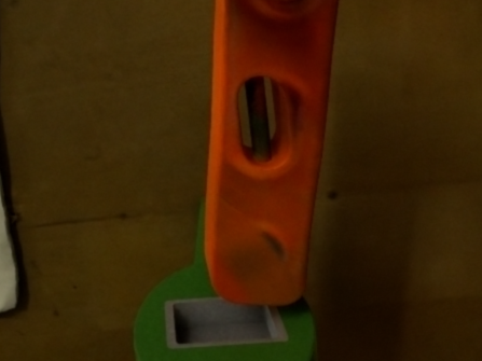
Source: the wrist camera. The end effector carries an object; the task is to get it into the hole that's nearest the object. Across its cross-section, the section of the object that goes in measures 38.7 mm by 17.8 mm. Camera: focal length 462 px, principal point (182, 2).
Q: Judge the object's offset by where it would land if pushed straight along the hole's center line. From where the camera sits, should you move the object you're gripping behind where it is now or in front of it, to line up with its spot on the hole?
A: In front

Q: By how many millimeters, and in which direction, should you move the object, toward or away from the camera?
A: 2.0 mm toward the camera

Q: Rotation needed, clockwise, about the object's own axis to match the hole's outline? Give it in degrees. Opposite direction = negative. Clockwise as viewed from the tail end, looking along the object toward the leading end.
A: 1

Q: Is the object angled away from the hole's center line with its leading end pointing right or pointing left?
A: Left

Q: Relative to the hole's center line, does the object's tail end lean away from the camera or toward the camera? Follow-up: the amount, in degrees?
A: Toward, 2°

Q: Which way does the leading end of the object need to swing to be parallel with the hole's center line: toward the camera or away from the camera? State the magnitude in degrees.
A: Toward, 2°

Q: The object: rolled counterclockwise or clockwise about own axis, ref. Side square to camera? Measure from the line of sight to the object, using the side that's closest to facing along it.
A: Counterclockwise
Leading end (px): (251, 289)
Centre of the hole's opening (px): (222, 319)
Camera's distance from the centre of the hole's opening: 22.8 cm
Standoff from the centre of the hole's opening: 10.8 mm
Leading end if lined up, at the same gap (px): (220, 295)
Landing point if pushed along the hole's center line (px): (253, 313)
